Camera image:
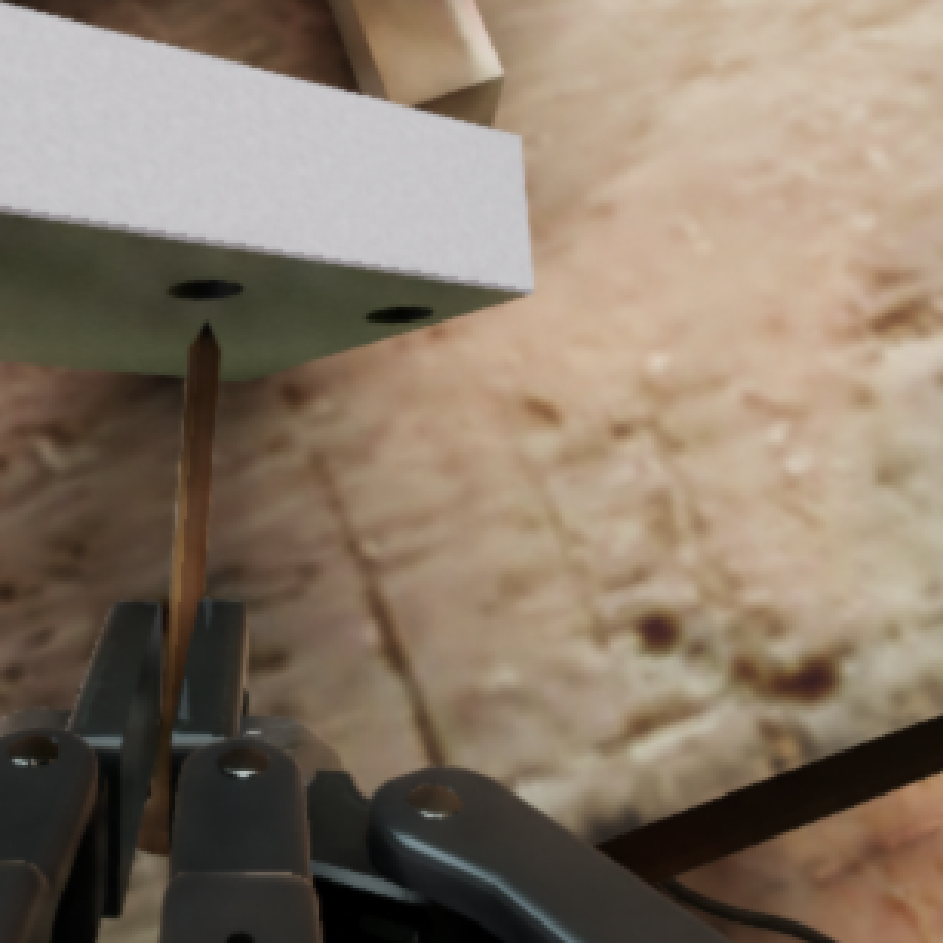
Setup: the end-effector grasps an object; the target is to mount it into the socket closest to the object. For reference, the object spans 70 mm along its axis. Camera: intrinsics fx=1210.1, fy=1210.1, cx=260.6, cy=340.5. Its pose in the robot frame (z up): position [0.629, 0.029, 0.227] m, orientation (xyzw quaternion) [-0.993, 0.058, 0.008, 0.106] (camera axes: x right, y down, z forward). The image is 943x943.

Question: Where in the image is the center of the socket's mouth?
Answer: (204, 290)
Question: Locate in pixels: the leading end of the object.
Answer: (207, 319)
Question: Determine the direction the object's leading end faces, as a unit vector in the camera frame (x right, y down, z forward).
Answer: [0.07, -0.99, 0.09]
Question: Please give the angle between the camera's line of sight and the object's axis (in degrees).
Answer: 84
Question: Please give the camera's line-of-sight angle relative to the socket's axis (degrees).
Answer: 75
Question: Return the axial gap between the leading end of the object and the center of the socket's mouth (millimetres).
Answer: 2.7
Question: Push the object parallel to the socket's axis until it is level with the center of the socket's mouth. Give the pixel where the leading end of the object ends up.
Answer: (206, 300)
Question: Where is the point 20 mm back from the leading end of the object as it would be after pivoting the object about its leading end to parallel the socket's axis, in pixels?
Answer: (211, 463)
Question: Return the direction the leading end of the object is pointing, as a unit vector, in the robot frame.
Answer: [0.18, 0.98, 0.12]
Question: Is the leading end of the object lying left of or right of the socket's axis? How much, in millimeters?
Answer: 0.2 mm right
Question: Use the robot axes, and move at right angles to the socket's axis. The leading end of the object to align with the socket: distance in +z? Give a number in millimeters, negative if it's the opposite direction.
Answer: 5.8
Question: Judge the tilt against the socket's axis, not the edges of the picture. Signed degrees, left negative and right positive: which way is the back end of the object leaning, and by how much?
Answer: -6°
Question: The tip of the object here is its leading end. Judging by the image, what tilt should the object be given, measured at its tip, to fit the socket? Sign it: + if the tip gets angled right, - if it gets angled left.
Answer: -6°
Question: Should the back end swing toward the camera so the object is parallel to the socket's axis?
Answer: Yes
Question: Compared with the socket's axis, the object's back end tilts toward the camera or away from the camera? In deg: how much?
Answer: 7° away
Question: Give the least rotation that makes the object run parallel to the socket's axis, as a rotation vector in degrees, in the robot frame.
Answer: [-7, 1, 6]
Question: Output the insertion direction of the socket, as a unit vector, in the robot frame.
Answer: [0.07, 1.00, 0.00]
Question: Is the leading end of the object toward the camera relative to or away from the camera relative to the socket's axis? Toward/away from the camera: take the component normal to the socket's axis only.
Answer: Away
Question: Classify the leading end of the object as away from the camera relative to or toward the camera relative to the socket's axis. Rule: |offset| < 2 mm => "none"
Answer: Away
